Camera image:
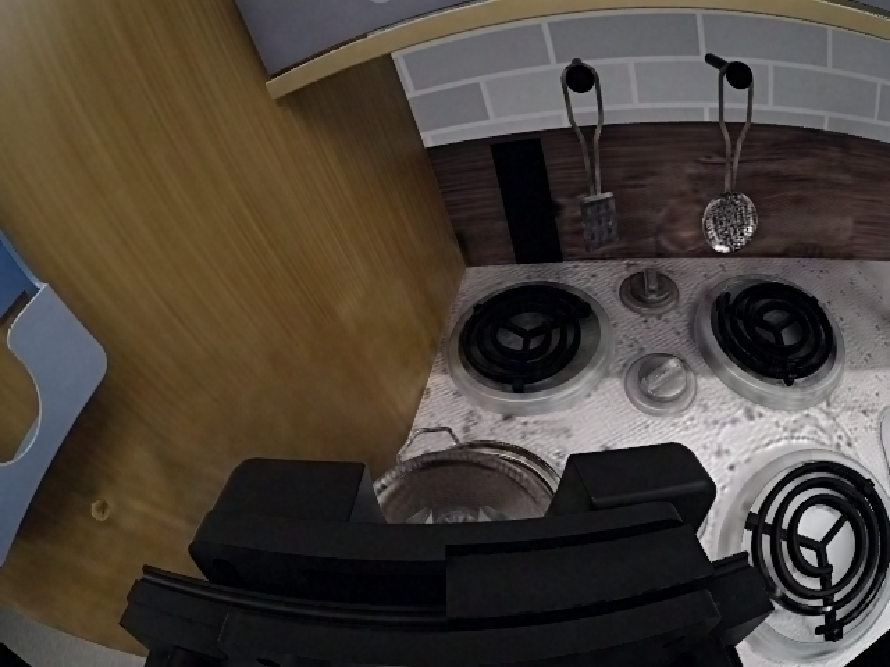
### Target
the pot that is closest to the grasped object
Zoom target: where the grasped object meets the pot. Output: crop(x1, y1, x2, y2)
crop(290, 337, 620, 667)
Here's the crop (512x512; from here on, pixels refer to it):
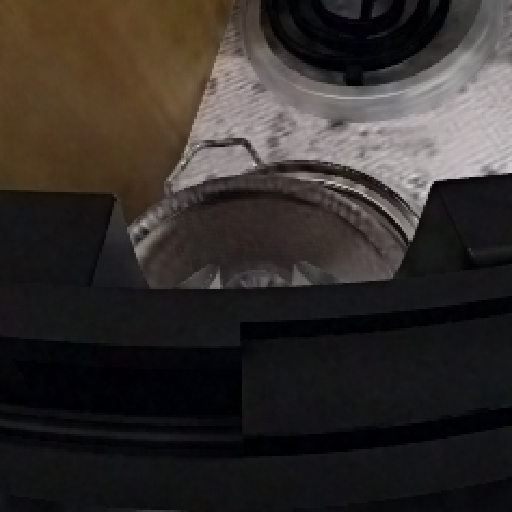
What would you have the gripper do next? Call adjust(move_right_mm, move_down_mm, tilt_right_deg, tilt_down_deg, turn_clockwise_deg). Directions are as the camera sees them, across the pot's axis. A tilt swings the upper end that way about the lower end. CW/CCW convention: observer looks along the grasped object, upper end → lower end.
adjust(1.7, -13.3, -17, -1, 0)
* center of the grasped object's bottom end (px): [256, 321]
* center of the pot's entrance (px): [279, 298]
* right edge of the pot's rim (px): [437, 275]
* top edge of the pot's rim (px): [274, 165]
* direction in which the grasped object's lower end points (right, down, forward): [0.00, 0.70, 0.71]
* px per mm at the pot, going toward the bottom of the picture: 2.9
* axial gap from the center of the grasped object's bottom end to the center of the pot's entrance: 0.0210 m
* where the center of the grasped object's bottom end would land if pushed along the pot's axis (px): [275, 338]
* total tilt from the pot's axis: 17°
